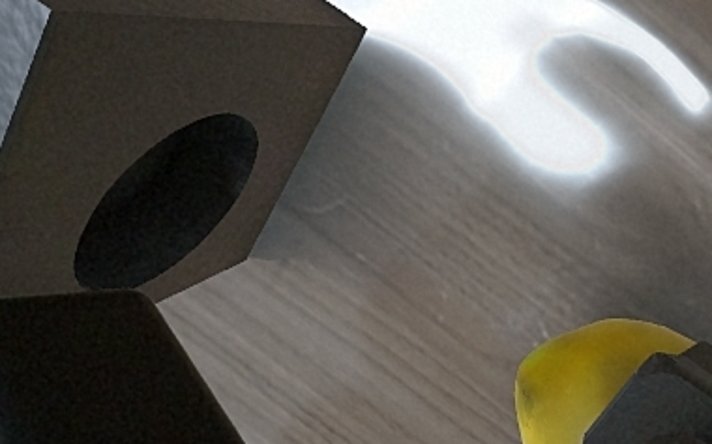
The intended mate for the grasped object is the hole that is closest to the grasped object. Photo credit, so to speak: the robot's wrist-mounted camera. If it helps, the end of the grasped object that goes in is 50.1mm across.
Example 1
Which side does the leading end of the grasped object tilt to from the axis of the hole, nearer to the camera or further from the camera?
Nearer
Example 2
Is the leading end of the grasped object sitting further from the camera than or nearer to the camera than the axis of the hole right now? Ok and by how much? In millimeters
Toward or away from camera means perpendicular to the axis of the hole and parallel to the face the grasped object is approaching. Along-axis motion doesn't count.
Further, 3.5 mm
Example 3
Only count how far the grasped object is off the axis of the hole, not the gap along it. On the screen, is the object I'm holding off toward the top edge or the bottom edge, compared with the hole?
top
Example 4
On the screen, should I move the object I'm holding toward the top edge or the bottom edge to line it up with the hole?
bottom
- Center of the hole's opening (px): (176, 204)
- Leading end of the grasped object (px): (520, 365)
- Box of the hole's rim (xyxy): [74, 113, 258, 294]
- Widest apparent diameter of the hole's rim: 237 px
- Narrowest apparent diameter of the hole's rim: 104 px
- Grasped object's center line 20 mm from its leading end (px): (585, 400)
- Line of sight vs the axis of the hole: 65°
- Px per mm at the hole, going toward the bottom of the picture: 4.4
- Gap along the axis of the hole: 90.3 mm
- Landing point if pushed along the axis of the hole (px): (221, 164)
